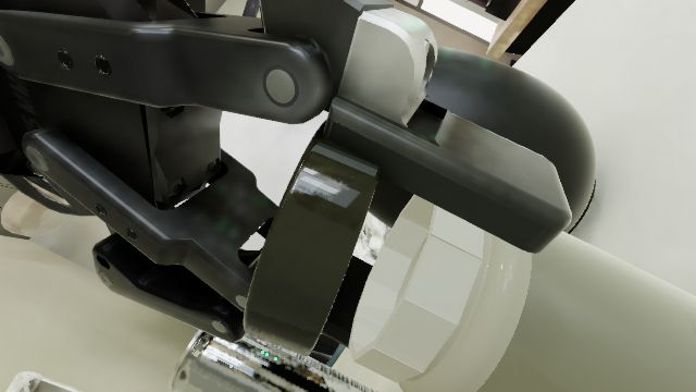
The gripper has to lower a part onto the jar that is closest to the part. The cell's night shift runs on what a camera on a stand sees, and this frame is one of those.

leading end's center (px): (347, 241)
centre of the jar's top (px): (390, 263)
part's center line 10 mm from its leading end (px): (302, 223)
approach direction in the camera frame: [0.90, 0.44, -0.01]
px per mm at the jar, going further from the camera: 1.0
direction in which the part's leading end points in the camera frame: [0.94, 0.35, 0.01]
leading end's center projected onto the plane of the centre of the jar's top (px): (391, 262)

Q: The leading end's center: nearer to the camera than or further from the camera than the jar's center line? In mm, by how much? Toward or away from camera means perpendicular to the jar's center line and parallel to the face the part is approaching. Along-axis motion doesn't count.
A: nearer, 0.4 mm

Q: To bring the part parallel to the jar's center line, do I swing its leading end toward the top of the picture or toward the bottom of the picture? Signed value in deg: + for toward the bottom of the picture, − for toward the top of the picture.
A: 6

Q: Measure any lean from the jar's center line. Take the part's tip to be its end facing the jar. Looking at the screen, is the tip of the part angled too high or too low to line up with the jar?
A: Too high
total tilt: 6°
